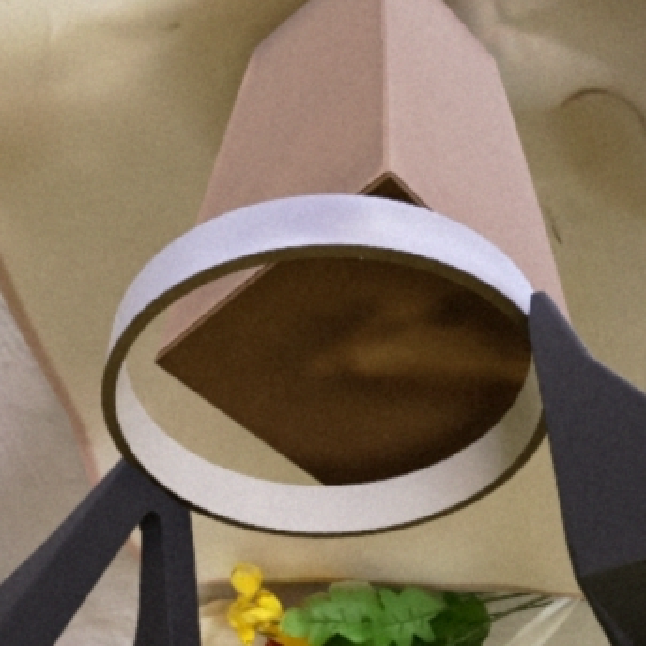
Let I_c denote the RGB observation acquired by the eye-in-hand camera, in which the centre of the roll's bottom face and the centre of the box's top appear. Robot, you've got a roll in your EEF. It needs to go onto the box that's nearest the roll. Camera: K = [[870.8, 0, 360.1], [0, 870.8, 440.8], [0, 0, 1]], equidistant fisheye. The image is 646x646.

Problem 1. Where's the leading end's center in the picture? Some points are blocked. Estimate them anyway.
[329, 371]

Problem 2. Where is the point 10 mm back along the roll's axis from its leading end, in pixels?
[330, 413]

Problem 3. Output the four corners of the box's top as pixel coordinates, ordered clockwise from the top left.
[151, 362], [390, 173], [587, 380], [357, 510]

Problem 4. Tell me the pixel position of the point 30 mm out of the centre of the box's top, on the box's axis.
[369, 485]

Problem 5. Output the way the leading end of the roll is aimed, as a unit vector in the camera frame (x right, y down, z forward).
[-0.04, -0.80, 0.60]

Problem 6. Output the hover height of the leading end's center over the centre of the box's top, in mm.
9.1 mm

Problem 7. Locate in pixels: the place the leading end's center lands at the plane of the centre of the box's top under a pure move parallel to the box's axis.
[331, 339]

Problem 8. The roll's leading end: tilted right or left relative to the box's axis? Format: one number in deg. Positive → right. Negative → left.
-3.5

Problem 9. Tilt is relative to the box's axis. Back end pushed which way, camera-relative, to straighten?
Toward the camera.

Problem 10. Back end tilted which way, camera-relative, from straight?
Away from the camera.

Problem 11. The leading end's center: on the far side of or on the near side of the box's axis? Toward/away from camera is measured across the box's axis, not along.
near side

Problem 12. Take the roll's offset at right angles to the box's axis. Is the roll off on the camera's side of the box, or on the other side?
the camera's side
